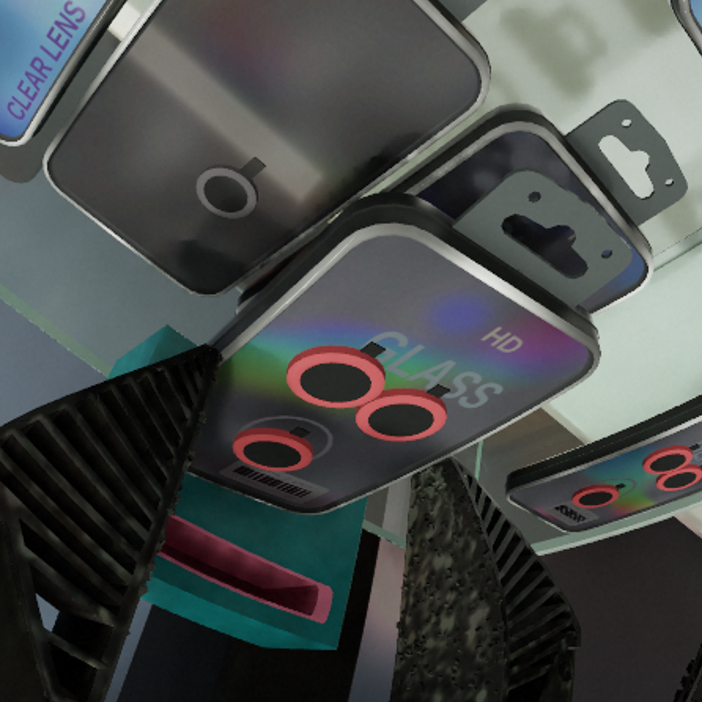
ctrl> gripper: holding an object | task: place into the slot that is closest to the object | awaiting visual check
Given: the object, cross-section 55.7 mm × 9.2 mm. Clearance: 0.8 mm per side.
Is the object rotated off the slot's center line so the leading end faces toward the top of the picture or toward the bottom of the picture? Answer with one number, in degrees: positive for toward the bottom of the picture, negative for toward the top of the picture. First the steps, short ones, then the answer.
Leading end at (221, 473)
50 mm back along its center line: (349, 396)
If it were straight, that would be at (367, 423)
The difference has a component of 29.3 px toward the top of the picture
At about 5.06 px/mm, that's 29.3 / 5.06 = 5.8 mm
Its rear end leans asin(5.8 / 50) = 7° that way, so its leading end points toward the bottom of the picture
Answer: 7
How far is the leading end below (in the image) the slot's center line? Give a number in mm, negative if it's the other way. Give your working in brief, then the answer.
Leading end at (221, 473), slot at (240, 570)
Gap along the axis ≈ 17.8 mm
Pushed straight in, it lands at (185, 484)
Its miss has a component of 95.1 px toward the top of the picture
Scale that way ≈ 3.53 px/mm
Offset = 95.1 / 3.53 = 26.9 mm
Answer: -26.9
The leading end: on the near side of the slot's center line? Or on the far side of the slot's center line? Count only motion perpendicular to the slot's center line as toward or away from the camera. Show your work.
Leading end at (221, 473), slot at (240, 570)
Gap along the axis ≈ 17.8 mm
Pushed straight in, it lands at (185, 484)
Its miss has a component of 35.8 px to the near side
Scale that way ≈ 3.08 px/mm
Offset = 35.8 / 3.08 = 11.6 mm
Answer: near side
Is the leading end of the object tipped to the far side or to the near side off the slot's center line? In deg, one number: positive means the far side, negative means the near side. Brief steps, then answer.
Leading end at (221, 473)
50 mm back along its center line: (349, 396)
If it were straight, that would be at (367, 423)
The difference has a component of 9.7 px to the near side
At about 3.51 px/mm, that's 9.7 / 3.51 = 2.8 mm
Its rear end leans asin(2.8 / 50) = 3° that way, so its leading end points to the far side
Answer: 3
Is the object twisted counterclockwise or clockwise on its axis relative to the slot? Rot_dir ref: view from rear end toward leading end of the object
counterclockwise
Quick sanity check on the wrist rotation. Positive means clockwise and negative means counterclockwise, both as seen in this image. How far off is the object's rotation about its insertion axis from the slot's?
-5°
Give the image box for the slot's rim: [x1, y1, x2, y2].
[150, 513, 317, 615]
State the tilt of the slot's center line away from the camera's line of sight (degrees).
35
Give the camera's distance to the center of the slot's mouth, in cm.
17.8 cm
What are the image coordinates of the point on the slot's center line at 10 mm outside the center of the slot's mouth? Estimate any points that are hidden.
(262, 568)
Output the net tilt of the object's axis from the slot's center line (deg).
7
